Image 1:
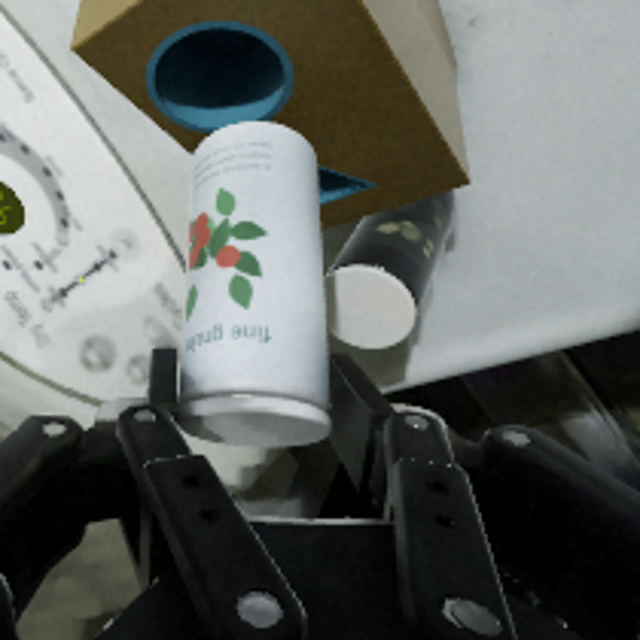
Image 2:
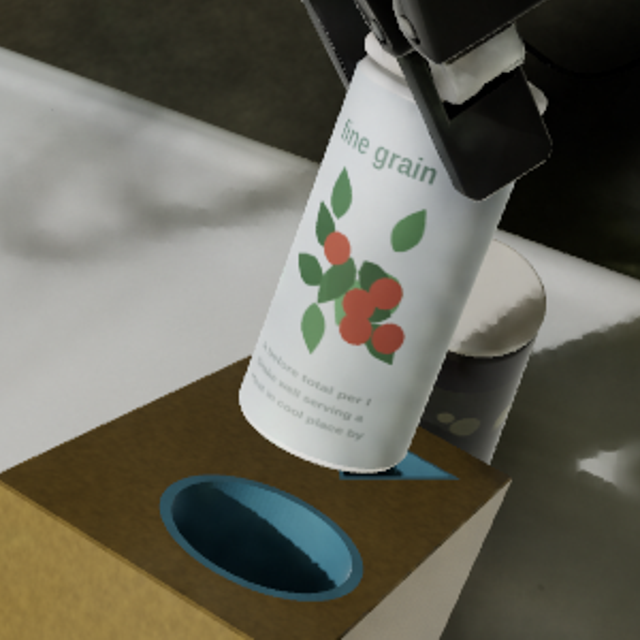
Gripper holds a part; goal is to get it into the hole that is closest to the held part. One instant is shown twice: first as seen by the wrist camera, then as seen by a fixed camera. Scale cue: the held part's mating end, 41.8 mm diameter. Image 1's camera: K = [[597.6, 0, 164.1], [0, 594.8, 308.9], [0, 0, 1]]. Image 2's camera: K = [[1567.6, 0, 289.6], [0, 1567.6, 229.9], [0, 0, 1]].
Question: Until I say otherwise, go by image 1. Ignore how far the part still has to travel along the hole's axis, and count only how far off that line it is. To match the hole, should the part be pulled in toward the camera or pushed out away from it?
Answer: Pulled in
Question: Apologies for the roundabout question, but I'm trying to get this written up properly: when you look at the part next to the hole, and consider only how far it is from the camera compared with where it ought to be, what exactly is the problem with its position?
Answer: It's too far from the camera
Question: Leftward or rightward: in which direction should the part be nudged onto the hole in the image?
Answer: Leftward
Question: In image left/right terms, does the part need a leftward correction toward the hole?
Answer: Yes
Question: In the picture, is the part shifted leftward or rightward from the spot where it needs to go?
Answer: It's shifted rightward.
